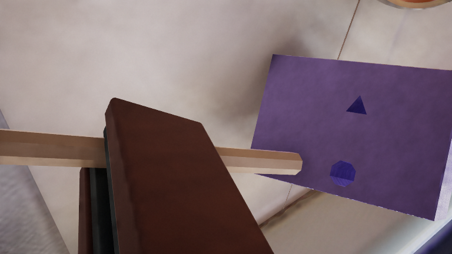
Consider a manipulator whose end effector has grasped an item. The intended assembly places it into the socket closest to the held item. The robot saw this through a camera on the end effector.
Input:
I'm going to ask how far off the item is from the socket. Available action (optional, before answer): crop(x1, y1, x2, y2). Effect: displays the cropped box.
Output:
crop(190, 74, 370, 254)
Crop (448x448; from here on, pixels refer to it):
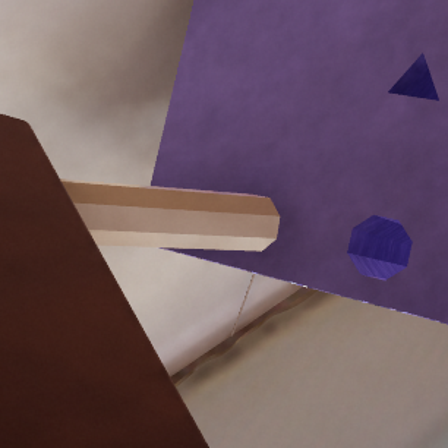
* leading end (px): [257, 222]
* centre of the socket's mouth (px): [379, 247]
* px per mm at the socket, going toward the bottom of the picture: 7.4
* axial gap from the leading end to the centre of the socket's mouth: 28 mm
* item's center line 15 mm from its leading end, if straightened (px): [204, 209]
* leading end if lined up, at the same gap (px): [313, 229]
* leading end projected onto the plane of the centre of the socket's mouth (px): [330, 241]
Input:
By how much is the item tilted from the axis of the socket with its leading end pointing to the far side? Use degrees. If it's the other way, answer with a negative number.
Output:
-16
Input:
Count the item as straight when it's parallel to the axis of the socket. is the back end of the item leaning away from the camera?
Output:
yes
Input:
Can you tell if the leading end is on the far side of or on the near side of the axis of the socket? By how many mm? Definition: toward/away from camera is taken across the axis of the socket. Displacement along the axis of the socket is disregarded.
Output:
far side, 7 mm
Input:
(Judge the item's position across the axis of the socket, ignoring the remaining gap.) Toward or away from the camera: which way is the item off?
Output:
Away from the camera
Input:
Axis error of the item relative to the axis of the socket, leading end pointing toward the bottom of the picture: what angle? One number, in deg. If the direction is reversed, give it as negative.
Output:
-7
